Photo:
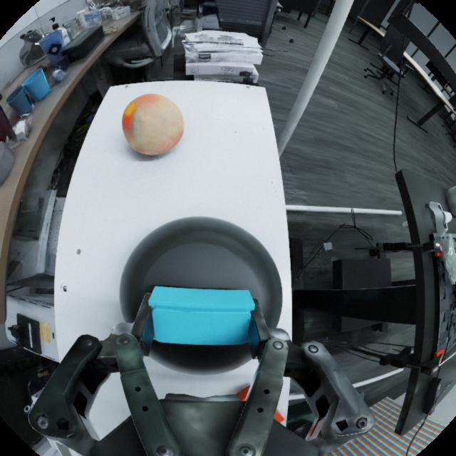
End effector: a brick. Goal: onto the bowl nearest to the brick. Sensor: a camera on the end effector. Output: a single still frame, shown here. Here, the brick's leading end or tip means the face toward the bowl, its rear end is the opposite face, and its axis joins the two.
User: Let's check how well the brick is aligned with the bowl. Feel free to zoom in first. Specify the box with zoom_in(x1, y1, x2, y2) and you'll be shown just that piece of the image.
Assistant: zoom_in(50, 160, 290, 400)
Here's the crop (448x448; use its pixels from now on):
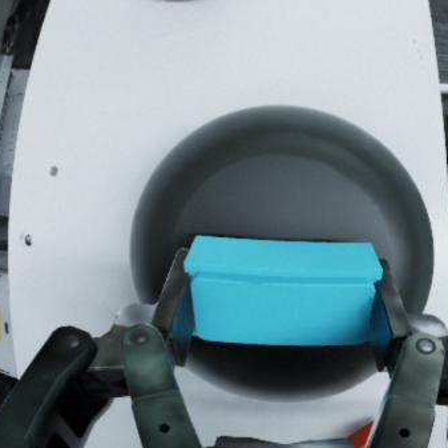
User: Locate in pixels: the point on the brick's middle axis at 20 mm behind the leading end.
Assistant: [282, 310]
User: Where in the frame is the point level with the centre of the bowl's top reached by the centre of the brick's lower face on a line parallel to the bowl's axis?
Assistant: [282, 274]
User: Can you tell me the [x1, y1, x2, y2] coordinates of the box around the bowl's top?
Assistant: [159, 142, 401, 380]
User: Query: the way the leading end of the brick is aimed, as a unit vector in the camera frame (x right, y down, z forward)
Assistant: [-0.11, -0.19, 0.98]
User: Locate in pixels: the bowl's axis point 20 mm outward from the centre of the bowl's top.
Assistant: [281, 270]
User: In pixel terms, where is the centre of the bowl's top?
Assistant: [281, 265]
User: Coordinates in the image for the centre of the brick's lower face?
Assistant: [282, 277]
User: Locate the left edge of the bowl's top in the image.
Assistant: [159, 257]
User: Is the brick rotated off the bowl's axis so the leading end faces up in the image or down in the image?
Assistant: up
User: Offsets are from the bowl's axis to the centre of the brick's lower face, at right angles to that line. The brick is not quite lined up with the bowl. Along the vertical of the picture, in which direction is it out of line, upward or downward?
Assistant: Downward
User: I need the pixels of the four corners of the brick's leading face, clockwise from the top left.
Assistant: [195, 235], [371, 242], [361, 310], [201, 304]
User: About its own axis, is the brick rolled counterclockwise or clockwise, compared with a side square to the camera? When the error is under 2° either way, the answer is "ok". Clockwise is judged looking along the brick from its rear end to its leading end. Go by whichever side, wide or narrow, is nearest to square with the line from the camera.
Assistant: ok
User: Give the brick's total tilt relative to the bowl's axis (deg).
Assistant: 26.1°
